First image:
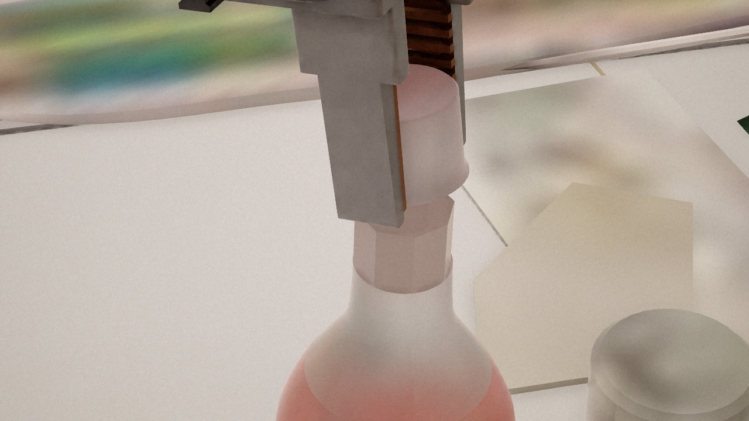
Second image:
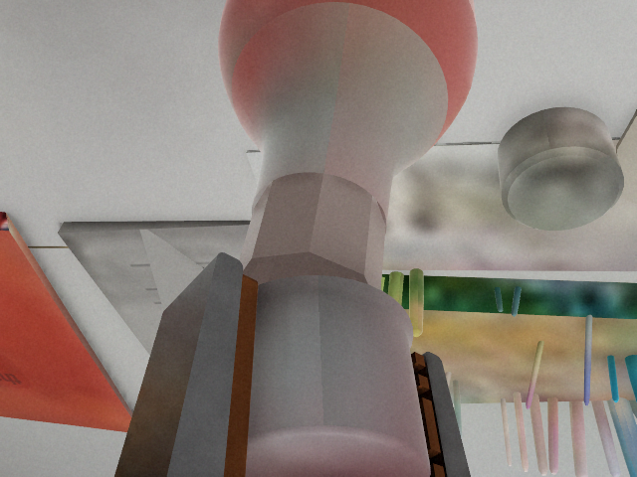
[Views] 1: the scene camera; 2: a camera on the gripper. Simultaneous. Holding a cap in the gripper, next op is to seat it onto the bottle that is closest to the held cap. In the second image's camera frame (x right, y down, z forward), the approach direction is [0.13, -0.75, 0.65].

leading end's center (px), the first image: (403, 173)
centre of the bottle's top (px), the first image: (405, 205)
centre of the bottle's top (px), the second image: (304, 299)
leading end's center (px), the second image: (311, 343)
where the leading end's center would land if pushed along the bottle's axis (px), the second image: (318, 300)
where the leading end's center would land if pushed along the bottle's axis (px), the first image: (402, 200)
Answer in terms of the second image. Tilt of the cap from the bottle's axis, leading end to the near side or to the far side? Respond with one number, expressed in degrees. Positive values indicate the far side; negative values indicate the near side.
6
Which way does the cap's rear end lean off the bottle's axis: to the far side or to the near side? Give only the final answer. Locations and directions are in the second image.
near side
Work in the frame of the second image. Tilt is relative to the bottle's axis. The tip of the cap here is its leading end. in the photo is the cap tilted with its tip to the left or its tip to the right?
left
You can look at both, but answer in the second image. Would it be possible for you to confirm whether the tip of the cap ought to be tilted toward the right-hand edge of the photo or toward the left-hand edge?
It ought to be tilted toward the right-hand edge.
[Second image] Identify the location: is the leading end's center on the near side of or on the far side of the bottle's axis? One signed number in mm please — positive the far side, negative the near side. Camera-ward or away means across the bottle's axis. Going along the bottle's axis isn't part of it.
-0.3
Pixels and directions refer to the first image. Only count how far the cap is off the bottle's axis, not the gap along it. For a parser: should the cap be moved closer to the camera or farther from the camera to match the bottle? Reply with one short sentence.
It should be moved closer to the camera.
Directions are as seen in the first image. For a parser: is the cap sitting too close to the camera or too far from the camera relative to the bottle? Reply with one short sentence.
It is too far from the camera.
